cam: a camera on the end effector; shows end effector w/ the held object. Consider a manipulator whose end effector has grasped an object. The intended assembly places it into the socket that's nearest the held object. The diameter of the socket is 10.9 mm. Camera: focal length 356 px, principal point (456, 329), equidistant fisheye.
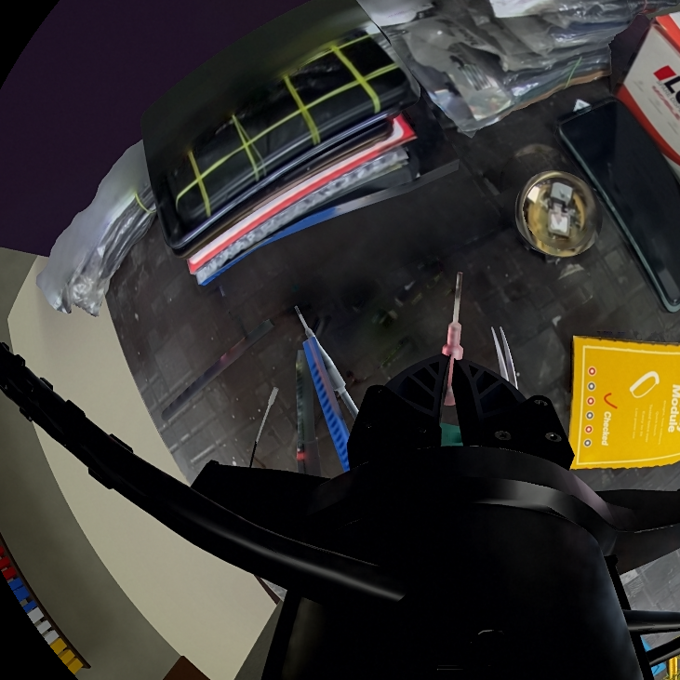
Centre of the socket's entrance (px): (456, 437)
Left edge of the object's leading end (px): (438, 399)
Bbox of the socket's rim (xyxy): [446, 432, 466, 443]
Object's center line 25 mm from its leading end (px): (452, 355)
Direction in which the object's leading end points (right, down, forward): [-0.09, 0.95, 0.29]
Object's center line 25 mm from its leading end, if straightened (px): (450, 355)
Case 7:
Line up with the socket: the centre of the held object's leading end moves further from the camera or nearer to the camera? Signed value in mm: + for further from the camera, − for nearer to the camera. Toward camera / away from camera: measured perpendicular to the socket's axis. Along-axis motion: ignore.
4
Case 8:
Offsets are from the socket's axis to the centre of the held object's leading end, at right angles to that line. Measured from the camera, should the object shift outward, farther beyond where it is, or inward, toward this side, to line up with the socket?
Outward
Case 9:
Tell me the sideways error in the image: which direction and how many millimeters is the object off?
Left, 6 mm
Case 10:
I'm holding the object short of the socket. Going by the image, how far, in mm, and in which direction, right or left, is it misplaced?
6 mm, left
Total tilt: 1°
